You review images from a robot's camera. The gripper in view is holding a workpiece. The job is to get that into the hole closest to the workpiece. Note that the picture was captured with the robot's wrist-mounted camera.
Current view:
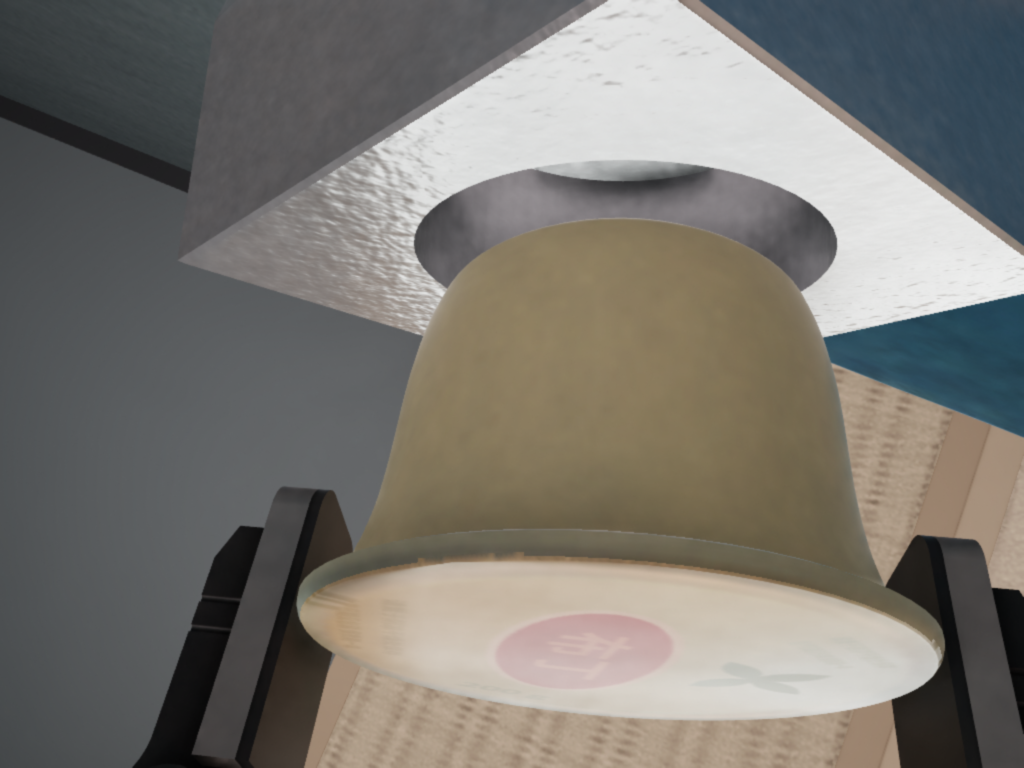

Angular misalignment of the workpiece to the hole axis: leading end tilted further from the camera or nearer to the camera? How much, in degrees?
further, 13.9°
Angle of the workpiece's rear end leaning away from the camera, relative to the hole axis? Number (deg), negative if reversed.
-13.9
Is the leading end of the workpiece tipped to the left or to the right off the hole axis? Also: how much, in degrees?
right, 1.0°
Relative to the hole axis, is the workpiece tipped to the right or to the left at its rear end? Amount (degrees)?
left, 1.0°
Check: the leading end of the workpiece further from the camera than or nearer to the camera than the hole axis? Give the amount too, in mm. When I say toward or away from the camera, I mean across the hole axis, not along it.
0 mm
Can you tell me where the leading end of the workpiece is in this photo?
[621, 324]
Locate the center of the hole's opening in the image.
[619, 261]
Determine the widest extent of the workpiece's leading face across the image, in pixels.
361 px
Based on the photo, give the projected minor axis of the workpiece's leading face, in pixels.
197 px
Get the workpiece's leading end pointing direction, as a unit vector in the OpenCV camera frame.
[0.09, -0.87, 0.48]
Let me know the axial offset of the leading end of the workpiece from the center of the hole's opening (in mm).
10 mm
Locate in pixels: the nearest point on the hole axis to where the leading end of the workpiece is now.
[618, 324]
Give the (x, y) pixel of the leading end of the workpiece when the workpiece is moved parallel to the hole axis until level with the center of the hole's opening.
[623, 262]
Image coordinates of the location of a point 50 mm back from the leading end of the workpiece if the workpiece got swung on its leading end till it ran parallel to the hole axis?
[613, 670]
